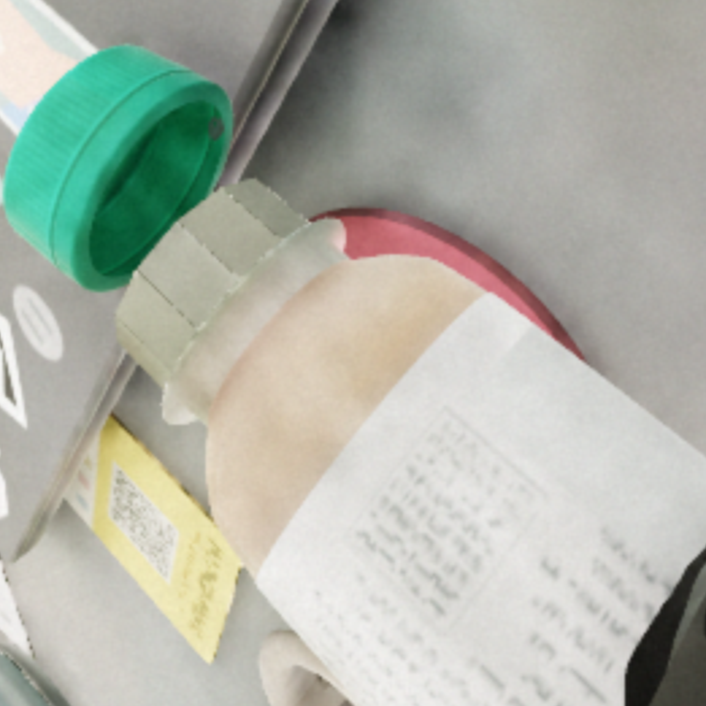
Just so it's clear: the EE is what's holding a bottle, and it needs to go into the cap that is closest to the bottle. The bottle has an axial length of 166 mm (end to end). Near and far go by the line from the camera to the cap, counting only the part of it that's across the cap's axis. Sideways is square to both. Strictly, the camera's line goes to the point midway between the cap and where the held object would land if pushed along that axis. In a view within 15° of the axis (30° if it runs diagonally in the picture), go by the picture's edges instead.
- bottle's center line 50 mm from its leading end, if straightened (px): (465, 445)
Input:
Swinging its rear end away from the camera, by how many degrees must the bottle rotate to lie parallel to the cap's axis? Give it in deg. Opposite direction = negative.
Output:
1
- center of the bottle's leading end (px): (197, 263)
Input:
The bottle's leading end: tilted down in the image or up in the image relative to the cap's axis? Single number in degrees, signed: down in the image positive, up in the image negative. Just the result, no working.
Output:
-8
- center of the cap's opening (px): (161, 190)
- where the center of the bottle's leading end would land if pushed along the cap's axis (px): (144, 227)
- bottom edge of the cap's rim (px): (102, 276)
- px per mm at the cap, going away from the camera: 2.6
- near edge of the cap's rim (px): (121, 160)
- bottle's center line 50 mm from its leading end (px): (438, 486)
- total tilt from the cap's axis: 8 deg
